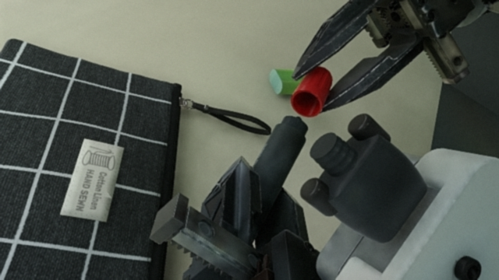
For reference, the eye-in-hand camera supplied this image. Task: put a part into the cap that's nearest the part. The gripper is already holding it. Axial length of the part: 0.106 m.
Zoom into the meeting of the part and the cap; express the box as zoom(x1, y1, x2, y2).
zoom(220, 80, 350, 210)
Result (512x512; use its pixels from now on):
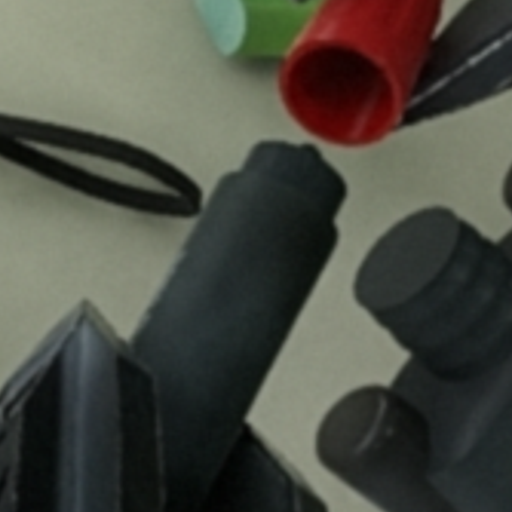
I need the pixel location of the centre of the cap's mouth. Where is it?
(339, 93)
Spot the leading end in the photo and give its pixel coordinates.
(312, 146)
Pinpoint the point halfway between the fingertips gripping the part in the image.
(160, 363)
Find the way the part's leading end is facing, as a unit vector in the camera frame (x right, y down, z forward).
[0.47, -0.79, 0.39]
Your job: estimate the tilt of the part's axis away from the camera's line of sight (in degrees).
60
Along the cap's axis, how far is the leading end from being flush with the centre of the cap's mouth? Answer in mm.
13 mm
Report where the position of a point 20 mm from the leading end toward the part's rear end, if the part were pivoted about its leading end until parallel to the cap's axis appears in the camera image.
(268, 231)
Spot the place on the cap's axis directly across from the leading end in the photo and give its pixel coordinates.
(313, 142)
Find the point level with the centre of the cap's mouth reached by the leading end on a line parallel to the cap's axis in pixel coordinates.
(338, 97)
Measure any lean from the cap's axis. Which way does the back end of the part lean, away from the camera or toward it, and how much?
Away from the camera, 20 degrees.
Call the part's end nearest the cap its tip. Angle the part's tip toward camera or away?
away
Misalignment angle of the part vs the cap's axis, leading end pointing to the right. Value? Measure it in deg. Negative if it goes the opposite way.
+1
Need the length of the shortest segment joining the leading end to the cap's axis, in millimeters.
1
